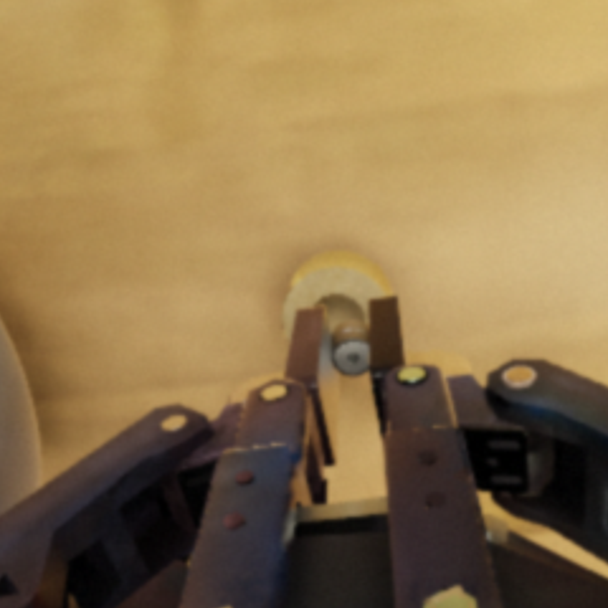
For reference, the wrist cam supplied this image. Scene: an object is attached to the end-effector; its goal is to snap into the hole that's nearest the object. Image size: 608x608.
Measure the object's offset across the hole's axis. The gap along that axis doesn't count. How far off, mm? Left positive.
-5 mm

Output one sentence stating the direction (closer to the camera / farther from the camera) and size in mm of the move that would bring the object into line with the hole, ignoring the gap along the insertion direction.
Move it 5 mm farther from the camera.

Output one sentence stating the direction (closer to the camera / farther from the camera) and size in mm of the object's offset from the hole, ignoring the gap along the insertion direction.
The object is 5 mm closer to the camera.

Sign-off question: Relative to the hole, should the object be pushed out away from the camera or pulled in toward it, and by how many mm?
Out away from the camera, 5 mm
